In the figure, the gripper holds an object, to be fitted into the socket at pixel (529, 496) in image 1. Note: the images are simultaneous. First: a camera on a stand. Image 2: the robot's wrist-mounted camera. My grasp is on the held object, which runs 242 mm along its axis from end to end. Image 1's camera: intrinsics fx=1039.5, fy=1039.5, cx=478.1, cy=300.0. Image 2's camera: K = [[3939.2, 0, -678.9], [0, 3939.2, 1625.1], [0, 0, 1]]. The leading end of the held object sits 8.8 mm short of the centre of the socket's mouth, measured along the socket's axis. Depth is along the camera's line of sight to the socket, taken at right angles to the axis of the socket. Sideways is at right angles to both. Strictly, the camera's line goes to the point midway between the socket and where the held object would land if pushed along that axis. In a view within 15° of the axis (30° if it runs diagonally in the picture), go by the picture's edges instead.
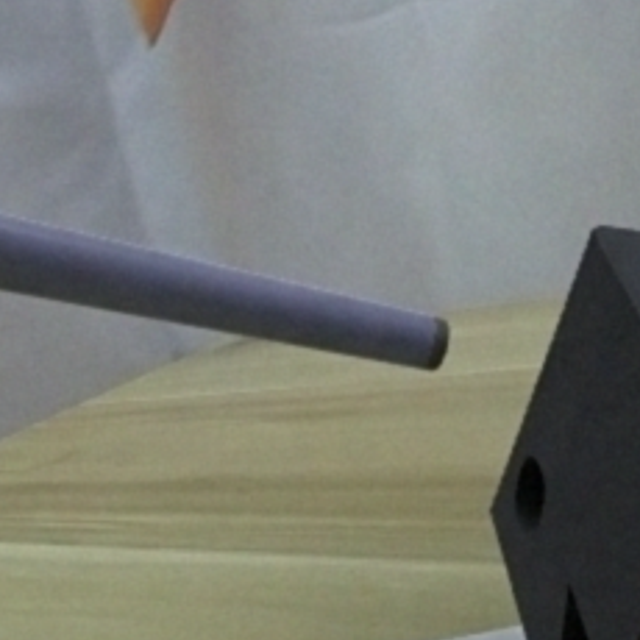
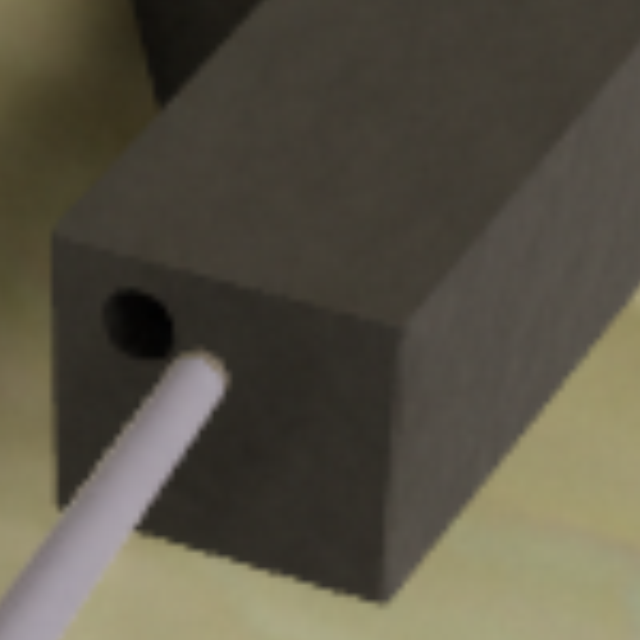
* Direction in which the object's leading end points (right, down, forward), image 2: [0.50, -0.72, 0.48]
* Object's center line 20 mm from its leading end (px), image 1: [162, 286]
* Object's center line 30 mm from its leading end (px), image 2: [26, 622]
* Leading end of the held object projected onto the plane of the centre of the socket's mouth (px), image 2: [262, 303]
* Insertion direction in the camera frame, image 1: [0.95, 0.11, 0.30]
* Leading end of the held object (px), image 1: [441, 345]

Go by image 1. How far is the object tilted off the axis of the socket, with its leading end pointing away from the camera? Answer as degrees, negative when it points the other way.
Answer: 2
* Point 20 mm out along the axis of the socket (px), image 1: [268, 482]

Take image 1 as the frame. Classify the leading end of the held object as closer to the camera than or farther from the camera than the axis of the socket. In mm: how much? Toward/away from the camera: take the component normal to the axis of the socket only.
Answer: Closer, 2.7 mm

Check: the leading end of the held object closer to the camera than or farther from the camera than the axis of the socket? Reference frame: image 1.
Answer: Closer
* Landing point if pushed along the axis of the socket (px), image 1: [552, 356]
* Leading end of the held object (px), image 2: [202, 372]

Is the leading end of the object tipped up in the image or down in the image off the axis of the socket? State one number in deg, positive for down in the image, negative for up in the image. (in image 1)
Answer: 6

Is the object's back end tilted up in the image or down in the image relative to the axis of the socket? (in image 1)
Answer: Up
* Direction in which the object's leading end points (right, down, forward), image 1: [0.92, 0.21, 0.33]
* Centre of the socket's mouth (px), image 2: [138, 325]
